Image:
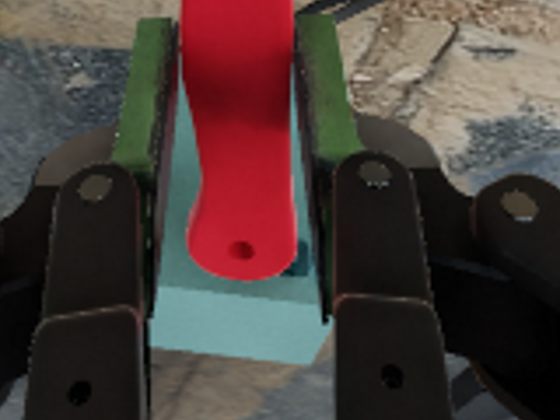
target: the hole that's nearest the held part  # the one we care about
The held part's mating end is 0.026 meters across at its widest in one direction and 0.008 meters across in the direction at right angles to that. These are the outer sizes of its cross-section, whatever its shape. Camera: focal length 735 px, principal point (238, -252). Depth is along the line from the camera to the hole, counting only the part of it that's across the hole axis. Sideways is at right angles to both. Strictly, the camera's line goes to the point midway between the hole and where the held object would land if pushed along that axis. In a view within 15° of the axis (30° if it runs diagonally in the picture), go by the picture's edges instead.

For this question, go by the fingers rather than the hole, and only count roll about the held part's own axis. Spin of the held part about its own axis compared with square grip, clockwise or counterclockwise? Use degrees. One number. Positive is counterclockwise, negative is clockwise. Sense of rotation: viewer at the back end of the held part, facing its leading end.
-5

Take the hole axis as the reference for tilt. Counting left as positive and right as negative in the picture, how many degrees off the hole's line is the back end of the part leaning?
13°

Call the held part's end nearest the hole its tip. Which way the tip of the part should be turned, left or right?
It should be turned to the left.

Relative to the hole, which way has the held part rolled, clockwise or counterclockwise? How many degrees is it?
clockwise, 2 degrees

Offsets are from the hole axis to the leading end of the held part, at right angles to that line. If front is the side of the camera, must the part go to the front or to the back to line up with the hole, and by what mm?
To the back, 11.6 mm.

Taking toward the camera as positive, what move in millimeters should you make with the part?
-11.6 mm

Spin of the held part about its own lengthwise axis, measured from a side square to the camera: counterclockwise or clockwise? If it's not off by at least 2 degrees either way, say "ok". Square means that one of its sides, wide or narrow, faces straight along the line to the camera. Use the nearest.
clockwise

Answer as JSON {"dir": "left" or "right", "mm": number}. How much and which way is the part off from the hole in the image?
{"dir": "left", "mm": 2.4}

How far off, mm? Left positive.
2.4 mm
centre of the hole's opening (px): (259, 252)
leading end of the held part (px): (242, 266)
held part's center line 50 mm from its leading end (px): (237, 132)
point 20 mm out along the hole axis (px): (275, 213)
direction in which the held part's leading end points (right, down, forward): [0.02, 0.89, 0.46]
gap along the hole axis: 13.1 mm
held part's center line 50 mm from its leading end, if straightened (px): (289, 152)
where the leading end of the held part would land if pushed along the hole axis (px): (232, 291)
